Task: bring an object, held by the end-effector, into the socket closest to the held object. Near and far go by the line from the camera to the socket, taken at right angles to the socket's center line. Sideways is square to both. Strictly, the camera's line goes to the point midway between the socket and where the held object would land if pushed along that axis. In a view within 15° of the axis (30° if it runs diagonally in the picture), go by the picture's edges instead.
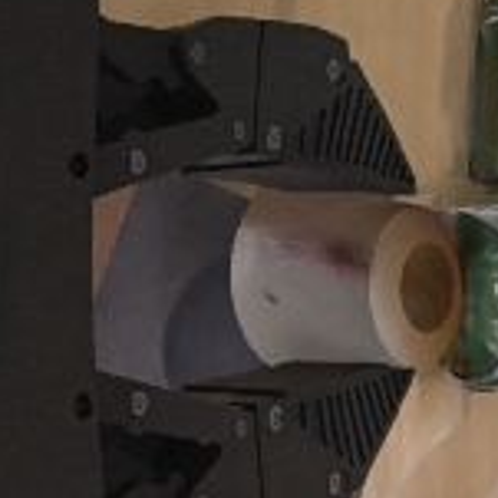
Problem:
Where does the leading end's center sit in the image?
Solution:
(301, 274)

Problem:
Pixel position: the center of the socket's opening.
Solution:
(249, 344)

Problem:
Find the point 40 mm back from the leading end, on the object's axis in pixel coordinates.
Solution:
(418, 273)

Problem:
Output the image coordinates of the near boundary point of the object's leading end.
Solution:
(235, 226)

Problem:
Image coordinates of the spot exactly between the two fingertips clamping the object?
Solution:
(369, 275)

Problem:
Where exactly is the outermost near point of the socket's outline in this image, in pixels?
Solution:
(172, 305)

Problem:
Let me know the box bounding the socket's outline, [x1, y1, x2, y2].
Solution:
[162, 250, 329, 433]

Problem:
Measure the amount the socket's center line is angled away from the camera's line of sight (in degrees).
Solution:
28 degrees

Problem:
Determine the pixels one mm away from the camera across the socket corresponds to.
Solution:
3.0

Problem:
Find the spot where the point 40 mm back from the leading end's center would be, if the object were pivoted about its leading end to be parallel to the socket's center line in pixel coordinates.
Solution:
(378, 306)

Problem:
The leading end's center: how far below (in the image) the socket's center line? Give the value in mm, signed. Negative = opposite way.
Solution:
-24.1

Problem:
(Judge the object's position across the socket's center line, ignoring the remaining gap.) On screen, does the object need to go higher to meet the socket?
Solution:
No

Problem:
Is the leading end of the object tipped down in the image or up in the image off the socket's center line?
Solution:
down

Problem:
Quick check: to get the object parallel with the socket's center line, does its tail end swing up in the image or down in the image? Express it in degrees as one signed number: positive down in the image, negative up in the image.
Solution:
17

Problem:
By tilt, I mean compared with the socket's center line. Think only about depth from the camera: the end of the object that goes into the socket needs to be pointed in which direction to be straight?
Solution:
Away from the camera
